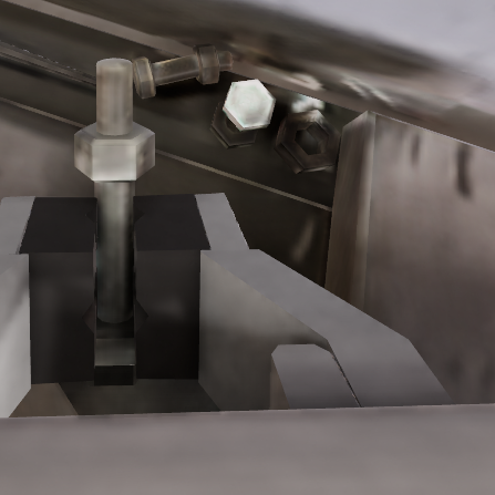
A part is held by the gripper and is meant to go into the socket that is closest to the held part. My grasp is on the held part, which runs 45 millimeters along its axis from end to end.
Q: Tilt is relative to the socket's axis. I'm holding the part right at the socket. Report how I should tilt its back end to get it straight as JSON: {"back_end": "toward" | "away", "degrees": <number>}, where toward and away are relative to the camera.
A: {"back_end": "away", "degrees": 4}
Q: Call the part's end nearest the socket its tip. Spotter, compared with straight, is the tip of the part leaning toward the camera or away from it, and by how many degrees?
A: Away from the camera, 4°
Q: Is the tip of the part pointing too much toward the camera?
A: No
